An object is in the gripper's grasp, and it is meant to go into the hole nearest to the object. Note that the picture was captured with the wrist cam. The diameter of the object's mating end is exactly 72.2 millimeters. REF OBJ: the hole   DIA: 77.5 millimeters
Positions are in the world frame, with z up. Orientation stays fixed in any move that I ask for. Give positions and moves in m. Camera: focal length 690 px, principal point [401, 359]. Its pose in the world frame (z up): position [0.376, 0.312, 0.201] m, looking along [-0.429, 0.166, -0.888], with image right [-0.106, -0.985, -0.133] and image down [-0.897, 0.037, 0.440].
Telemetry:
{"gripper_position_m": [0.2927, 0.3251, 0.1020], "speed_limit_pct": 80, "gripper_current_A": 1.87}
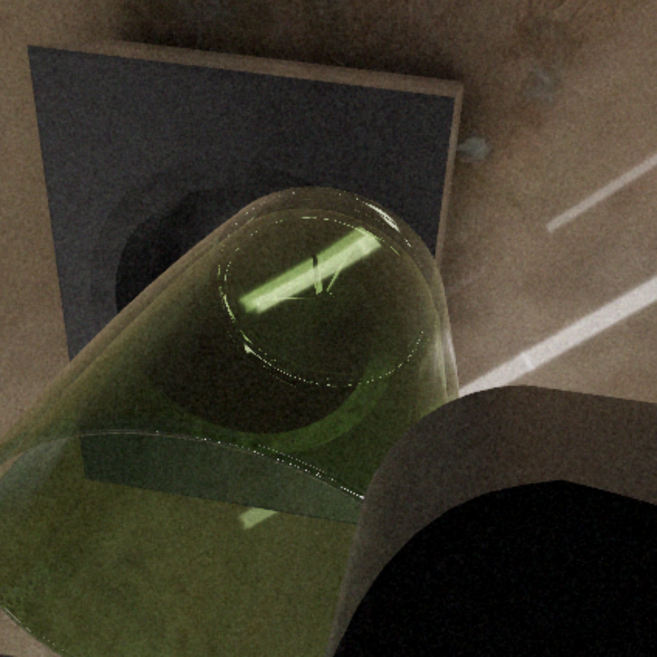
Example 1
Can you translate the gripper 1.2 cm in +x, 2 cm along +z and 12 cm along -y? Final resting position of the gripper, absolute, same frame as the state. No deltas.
[0.3047, 0.2051, 0.1220]

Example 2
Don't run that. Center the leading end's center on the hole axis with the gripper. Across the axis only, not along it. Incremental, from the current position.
[-0.0110, 0.0305, 0.0000]
